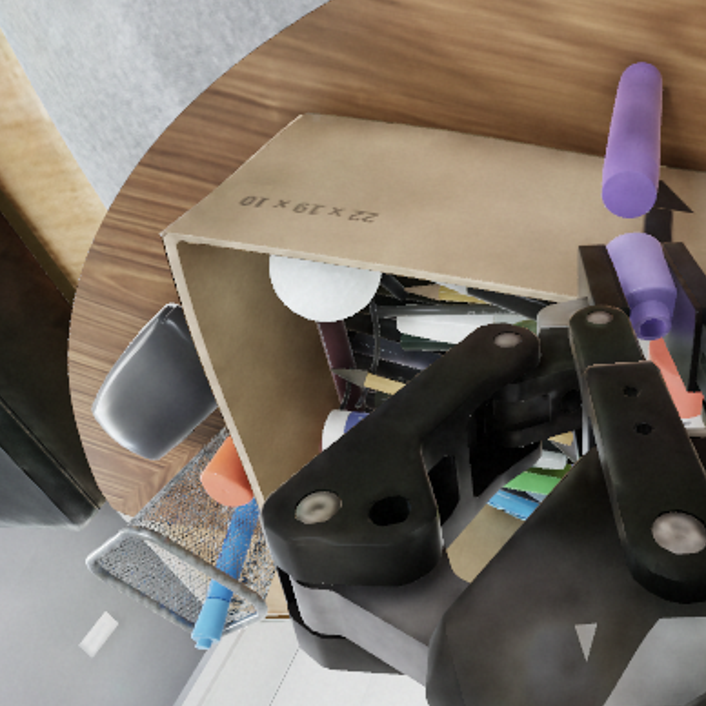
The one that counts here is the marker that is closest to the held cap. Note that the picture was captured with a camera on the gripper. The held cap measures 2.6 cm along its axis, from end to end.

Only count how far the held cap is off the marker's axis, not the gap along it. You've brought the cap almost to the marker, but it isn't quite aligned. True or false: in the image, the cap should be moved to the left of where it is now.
True

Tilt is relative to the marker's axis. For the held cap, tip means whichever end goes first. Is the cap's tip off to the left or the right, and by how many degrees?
The left, 15°

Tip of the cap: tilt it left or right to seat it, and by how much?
Right by 15°

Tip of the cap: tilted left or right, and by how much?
Left by 15°

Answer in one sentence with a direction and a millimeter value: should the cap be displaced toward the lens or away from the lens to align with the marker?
It should be displaced 2.5 mm toward the lens.

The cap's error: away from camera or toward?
Away from the camera.

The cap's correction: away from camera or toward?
Toward the camera.

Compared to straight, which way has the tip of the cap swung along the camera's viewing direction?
Toward the camera

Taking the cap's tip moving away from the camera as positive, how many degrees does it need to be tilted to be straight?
7°
